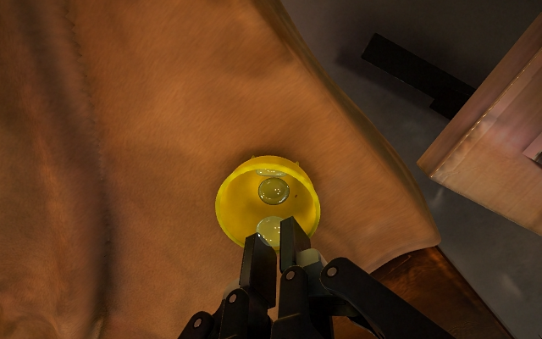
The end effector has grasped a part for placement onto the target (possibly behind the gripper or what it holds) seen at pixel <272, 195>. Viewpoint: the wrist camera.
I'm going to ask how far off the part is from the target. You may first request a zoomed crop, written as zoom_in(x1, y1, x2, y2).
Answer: zoom_in(220, 150, 320, 250)
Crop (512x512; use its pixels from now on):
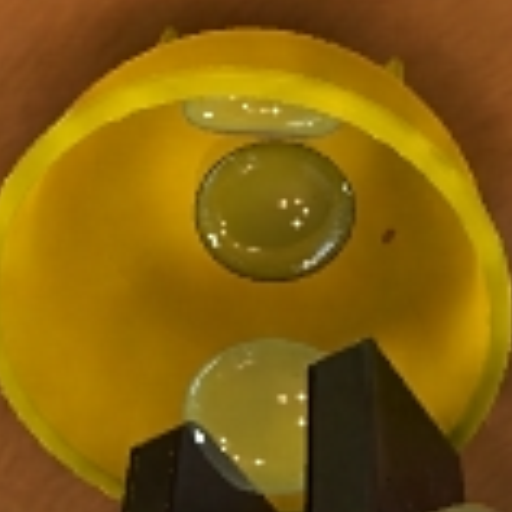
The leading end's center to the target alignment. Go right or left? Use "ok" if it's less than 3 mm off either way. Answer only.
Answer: left
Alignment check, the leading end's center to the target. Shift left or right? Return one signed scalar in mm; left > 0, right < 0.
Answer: 3.7
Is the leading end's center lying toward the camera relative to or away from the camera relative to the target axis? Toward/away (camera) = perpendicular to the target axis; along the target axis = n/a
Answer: away
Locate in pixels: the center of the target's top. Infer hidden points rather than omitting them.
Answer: [269, 235]
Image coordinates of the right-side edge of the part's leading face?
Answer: [363, 415]
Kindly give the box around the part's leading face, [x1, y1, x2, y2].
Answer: [188, 331, 364, 469]
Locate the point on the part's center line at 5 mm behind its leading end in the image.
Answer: [272, 431]
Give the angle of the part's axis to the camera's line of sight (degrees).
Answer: 38.8
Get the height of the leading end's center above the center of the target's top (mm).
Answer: 21.3
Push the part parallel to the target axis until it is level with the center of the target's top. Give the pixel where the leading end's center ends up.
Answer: [290, 300]
